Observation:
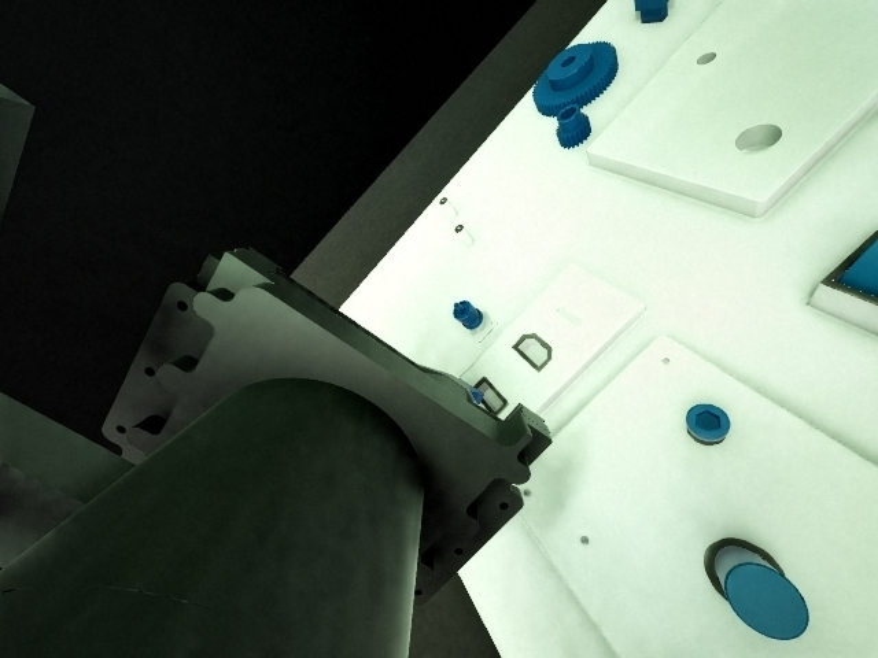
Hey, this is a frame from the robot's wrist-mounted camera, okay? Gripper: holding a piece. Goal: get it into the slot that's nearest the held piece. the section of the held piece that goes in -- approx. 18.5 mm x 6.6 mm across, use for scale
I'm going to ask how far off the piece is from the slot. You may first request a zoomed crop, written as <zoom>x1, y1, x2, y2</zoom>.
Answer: <zoom>430, 350, 570, 490</zoom>
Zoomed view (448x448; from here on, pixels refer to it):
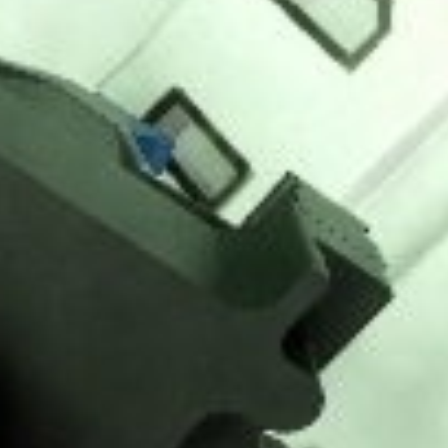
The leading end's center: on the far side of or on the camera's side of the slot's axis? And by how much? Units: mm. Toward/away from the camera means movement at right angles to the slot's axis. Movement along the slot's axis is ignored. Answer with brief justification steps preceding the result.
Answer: Leading end at [129, 133], slot at [192, 150]
Gap along the axis ≈ 6.4 mm
Pushed straight in, it lands at [145, 142]
Its miss has a component of 44.9 px away from the camera
Scale that way ≈ 4.78 px/mm
Offset = 44.9 / 4.78 = 9.4 mm
Final answer: 9.4 mm to the far side
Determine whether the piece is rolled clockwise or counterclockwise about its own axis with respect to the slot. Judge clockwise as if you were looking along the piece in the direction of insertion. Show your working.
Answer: Across its leading end, its midline runs from [122, 149] to [137, 117]
Matched to the slot, that would run from [118, 146] to [140, 120]
So it's rolled about 15° counterclockwise
Final answer: counterclockwise
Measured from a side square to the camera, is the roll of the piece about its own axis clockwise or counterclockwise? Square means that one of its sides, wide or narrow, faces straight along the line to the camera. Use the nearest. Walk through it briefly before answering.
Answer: Across its leading end, its midline runs from [122, 149] to [137, 117]
Square to the camera, that would run from [129, 152] to [130, 115]
So it's rolled about 27° clockwise
Final answer: clockwise
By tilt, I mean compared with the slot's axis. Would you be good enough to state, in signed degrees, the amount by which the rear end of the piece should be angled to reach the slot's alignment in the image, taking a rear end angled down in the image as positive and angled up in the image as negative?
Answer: -12°
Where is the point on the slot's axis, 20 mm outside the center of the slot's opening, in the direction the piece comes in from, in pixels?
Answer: [140, 122]
